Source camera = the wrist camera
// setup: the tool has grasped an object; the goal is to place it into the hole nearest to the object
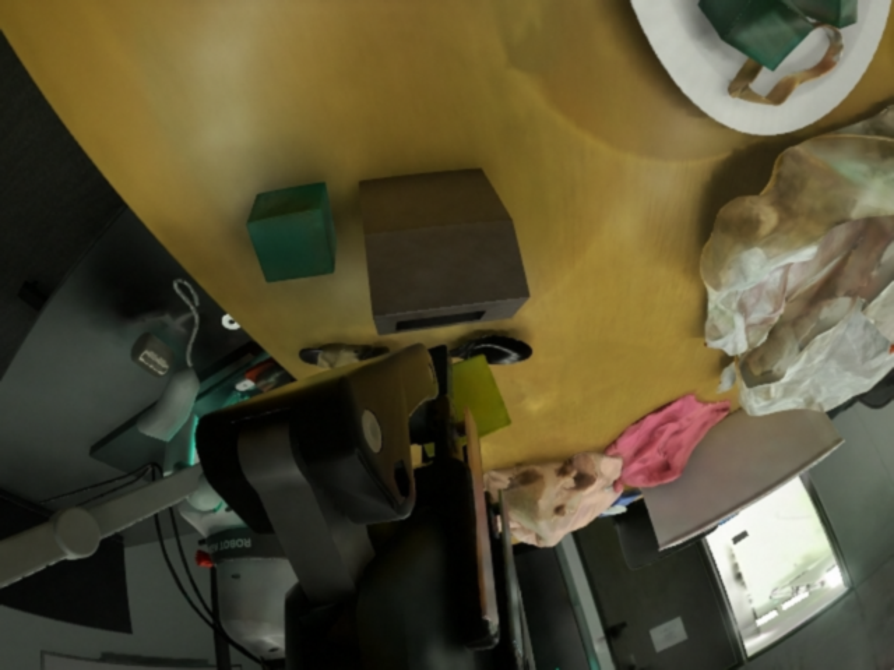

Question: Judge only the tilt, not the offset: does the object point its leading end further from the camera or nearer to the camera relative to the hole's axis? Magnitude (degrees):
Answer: 0°

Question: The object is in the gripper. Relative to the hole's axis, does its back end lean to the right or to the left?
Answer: Right

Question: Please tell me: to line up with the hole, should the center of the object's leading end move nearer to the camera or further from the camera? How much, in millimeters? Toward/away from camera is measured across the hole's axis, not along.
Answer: Hard to tell from this view: somewhere between 4.0 mm nearer and 6.0 mm further. A closer look or another angle would help.

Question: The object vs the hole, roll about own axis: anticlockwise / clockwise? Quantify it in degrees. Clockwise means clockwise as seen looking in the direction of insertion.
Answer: 10° anticlockwise
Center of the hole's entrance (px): [440, 320]
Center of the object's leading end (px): [442, 368]
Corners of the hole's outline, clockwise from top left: [394, 322], [486, 310], [480, 319], [395, 330]
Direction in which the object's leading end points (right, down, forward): [-0.35, -0.91, 0.19]
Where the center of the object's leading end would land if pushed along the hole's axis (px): [434, 319]
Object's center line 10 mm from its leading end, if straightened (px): [446, 395]
